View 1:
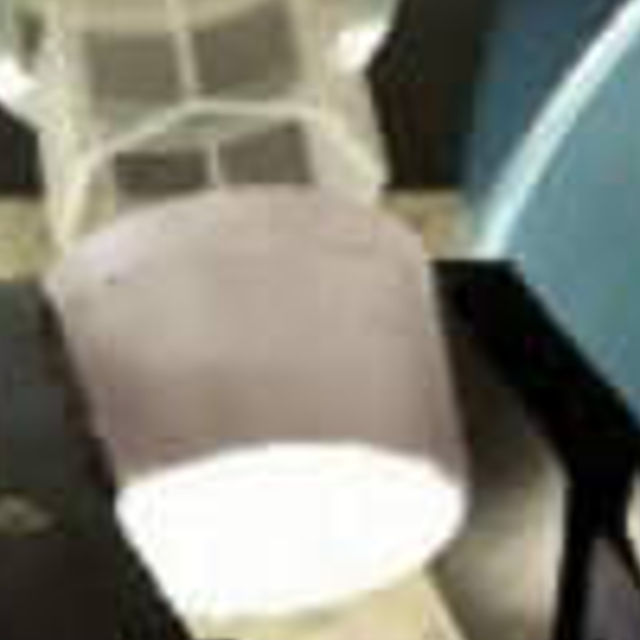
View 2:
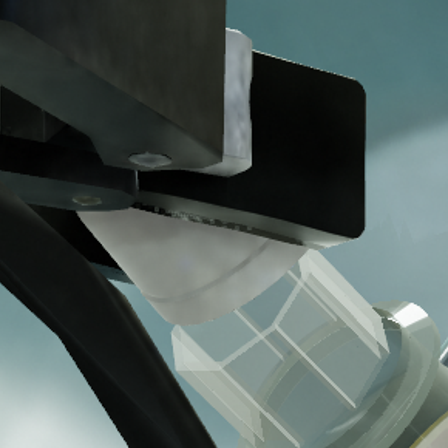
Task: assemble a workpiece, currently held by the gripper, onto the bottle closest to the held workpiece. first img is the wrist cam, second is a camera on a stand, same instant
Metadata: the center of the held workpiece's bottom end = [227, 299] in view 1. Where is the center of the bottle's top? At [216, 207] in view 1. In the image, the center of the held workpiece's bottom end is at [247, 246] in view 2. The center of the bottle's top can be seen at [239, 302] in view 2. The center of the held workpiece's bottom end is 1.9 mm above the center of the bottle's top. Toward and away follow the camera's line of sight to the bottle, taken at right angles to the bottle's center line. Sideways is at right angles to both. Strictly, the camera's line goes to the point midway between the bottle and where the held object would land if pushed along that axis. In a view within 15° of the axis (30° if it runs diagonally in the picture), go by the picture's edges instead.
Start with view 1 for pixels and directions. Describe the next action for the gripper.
Swing the workpiece's rear end 4 degrees nearer to the camera, pivoting on its leading end. Move the workpiece 8.7 mm nearer to the camera. Then push it straight on.
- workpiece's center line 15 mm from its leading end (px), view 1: [255, 476]
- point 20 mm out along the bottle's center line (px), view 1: [257, 439]
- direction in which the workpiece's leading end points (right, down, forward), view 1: [-0.04, -0.86, 0.51]
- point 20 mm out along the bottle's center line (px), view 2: [140, 201]
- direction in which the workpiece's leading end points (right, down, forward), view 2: [0.61, 0.69, 0.39]
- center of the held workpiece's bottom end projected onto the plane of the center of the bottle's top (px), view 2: [256, 255]
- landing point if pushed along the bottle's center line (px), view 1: [224, 279]
